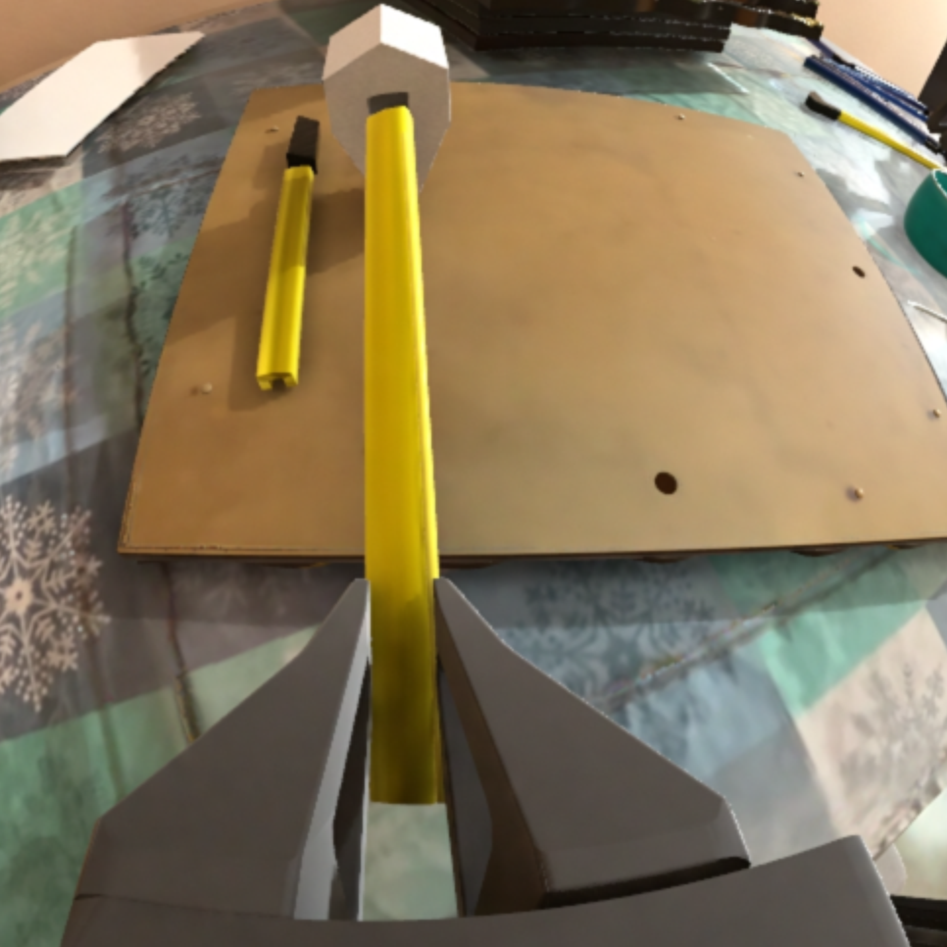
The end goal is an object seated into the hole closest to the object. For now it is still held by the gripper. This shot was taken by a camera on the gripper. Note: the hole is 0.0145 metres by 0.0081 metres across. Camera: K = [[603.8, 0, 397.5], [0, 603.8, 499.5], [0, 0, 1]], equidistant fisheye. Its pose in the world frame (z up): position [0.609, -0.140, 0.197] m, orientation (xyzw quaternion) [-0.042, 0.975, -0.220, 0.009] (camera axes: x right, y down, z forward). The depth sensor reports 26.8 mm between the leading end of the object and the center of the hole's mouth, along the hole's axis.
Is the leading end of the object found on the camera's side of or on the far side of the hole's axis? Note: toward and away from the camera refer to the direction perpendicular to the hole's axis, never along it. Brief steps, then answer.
Leading end at [388, 117], hole at [388, 103]
Gap along the axis ≈ 26.8 mm
Pushed straight in, it lands at [387, 82]
Its miss has a component of 20.6 px towards the camera
Scale that way ≈ 2.47 px/mm
Offset = 20.6 / 2.47 = 8.3 mm
Answer: Camera's side
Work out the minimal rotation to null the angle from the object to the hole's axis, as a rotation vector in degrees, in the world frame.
[9, 1, 0]
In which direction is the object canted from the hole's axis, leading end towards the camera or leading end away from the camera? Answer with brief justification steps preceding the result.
Leading end at [388, 117]
50 mm back along its center line: [391, 234]
If it were straight, that would be at [390, 212]
The difference has a component of 23.9 px away from the camera
At about 3.06 px/mm, that's 23.9 / 3.06 = 7.8 mm
Its back end leans asin(7.8 / 50) = 9° that way, so its leading end points towards the camera
Answer: Towards
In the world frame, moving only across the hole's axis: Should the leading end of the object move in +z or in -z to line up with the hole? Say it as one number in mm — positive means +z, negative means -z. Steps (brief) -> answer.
Move right ≈ 0.1 mm, along [-0.99, -0.10, 0.01]
Move away from the camera ≈ 8.3 mm, along [-0.01, 0.00, -1.00]
z: 0.1 × 0.01 + 8.3 × -1.0 = -8.3 mm
Answer: -8.3
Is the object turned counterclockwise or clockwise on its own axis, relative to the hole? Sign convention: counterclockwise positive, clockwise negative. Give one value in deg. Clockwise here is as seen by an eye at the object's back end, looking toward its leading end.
17
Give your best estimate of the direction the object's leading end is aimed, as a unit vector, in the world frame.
[0.11, -0.98, 0.16]
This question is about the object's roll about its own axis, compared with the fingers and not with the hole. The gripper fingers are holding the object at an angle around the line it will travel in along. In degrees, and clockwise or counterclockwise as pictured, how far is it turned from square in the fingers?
22 degrees, counterclockwise
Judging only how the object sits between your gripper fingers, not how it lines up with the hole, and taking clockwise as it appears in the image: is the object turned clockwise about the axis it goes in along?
No
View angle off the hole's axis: 27°
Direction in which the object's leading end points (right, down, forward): [-0.02, -0.96, 0.28]
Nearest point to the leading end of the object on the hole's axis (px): [389, 140]
